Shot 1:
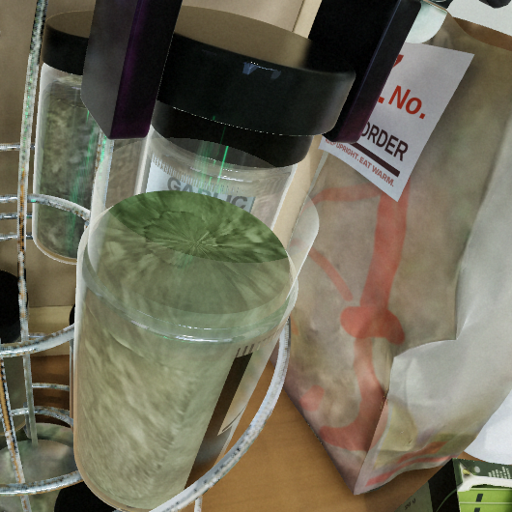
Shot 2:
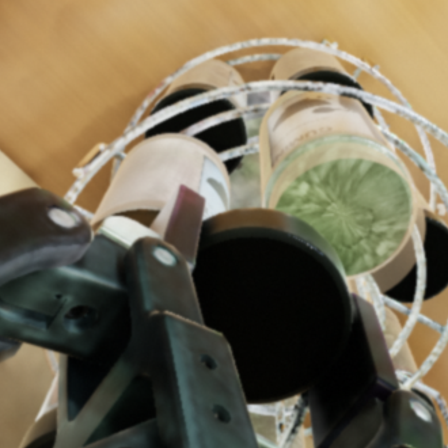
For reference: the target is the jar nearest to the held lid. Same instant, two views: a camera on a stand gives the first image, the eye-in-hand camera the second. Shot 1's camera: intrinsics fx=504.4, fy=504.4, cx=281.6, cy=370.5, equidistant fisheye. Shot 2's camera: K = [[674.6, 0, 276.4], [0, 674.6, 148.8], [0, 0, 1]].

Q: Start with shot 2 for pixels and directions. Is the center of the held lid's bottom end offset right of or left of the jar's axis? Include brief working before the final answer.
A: Leading end at (253, 294), jar at (341, 214)
Gap along the axis ≈ 22.3 mm
Pushed straight on, it lands at (253, 254)
Its miss has a component of 93.5 px left
Scale that way ≈ 3.69 px/mm
Offset = 93.5 / 3.69 = 25.3 mm
Answer: Left
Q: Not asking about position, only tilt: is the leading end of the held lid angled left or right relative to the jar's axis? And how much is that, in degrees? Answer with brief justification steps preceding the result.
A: Leading end at (253, 294)
10 mm back along its center line: (252, 316)
If it were straight, that would be at (253, 316)
The difference has a component of 0.8 px left
At about 4.4 px/mm, that's 0.8 / 4.4 = 0.2 mm
Its rear end leans asin(0.2 / 10) = 1° that way, so its leading end points right
Answer: Right, 1°
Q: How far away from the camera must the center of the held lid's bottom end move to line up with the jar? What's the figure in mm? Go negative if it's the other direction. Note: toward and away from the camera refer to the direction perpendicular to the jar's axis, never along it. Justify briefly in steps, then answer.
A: Shot 2: leading end at (253, 294), jar at (341, 214)
Shot 1: leading end at (231, 87), jar at (195, 243)
Let g be the gap along the axis, d the offset away from shot 2's camera, and s the offset to the right in shot 2
s ≈ -25.4 mm
In shot 2 it looks 11.5 mm out along the axis: 0.4 g + 0.9 d + 0.16 s = 11.5
In shot 1 it looks 33.4 mm out along the axis: 0.81 g + 0.11 d - 0.57 s = 33.4
Solving: g = 22.4 mm, d = 7.4 mm
Answer: -7.4
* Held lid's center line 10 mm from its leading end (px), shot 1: (245, 43)
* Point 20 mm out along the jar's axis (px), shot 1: (223, 148)
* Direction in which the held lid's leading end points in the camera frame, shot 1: [-0.33, 0.63, 0.70]
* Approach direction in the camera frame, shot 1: [-0.32, 0.62, 0.71]
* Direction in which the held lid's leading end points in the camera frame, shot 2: [-0.02, -0.29, 0.96]
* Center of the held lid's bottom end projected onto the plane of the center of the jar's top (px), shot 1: (204, 176)
